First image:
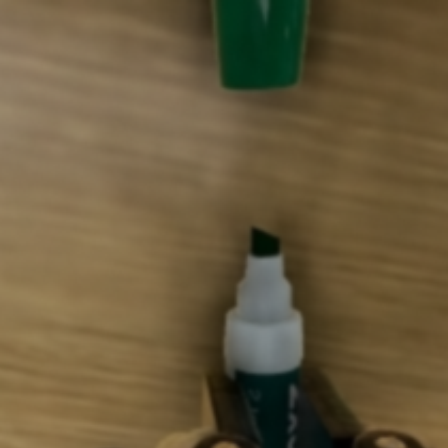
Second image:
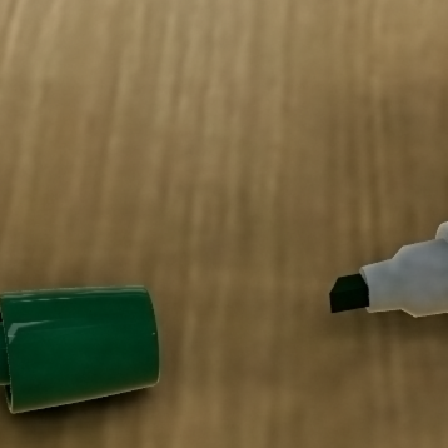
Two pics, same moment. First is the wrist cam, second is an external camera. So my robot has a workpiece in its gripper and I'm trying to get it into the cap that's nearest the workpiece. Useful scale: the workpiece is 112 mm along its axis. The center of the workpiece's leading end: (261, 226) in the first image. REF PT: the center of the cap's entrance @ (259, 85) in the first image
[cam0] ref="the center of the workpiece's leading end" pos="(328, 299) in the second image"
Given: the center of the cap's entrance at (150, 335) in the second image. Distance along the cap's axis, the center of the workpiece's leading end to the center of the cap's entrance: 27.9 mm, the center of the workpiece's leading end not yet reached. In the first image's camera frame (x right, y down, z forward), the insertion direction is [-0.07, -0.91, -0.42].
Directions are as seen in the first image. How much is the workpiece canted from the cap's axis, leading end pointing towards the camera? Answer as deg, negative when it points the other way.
-6

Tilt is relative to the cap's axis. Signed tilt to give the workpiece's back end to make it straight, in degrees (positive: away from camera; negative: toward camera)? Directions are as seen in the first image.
+6°

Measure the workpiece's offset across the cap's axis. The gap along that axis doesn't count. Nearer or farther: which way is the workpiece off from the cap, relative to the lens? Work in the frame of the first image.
Nearer

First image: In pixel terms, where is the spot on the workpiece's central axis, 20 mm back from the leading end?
(259, 317)

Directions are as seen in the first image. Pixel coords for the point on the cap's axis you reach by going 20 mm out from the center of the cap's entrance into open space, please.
(258, 186)

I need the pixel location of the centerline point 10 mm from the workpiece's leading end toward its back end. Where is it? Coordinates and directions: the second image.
(392, 287)

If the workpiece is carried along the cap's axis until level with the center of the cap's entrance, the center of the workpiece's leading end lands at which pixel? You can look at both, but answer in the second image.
(150, 321)

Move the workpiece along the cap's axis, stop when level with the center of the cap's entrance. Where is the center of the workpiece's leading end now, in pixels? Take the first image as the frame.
(263, 86)
